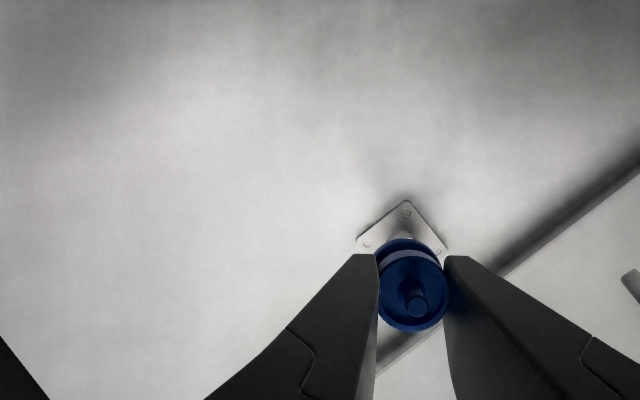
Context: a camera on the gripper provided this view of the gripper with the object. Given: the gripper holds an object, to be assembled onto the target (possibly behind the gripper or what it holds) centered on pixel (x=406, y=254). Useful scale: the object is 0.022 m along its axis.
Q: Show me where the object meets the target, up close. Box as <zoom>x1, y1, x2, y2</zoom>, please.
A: <zoom>350, 210, 480, 340</zoom>
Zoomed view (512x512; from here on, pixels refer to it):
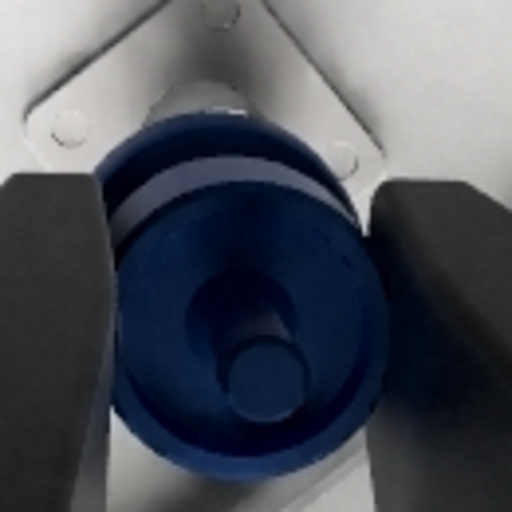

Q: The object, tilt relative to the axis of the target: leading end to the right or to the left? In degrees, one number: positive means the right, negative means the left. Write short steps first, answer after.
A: Leading end at (210, 253)
20 mm back along its center line: (259, 366)
If it were straight, that would be at (246, 330)
The difference has a component of 13.6 px to the right
At about 24.44 px/mm, that's 13.6 / 24.44 = 0.6 mm
Its rear end leans asin(0.6 / 20) = 2° that way, so its leading end points to the left
Answer: -2

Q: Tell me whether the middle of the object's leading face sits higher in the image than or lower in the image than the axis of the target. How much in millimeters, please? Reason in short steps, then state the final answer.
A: Leading end at (210, 253), target at (222, 173)
Gap along the axis ≈ 21.7 mm
Pushed straight on, it lands at (183, 195)
Its miss has a component of 21.6 px toward the bottom of the picture
Scale that way ≈ 16.96 px/mm
Offset = 21.6 / 16.96 = 1.3 mm
Answer: Lower, 1.3 mm

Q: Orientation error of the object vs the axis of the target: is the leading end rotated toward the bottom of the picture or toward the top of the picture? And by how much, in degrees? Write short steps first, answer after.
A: Leading end at (210, 253)
20 mm back along its center line: (259, 366)
If it were straight, that would be at (246, 330)
The difference has a component of 35.8 px toward the bottom of the picture
At about 24.09 px/mm, that's 35.8 / 24.09 = 1.5 mm
Its rear end leans asin(1.5 / 20) = 4° that way, so its leading end points toward the top of the picture
Answer: Up, 4°
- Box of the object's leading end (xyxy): [64, 109, 357, 396]
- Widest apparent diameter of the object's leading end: 294 px
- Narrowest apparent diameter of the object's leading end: 285 px
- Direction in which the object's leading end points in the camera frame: [0.04, -0.11, 0.99]
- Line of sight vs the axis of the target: 8°
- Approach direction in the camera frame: [0.06, -0.04, 1.00]
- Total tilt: 5°
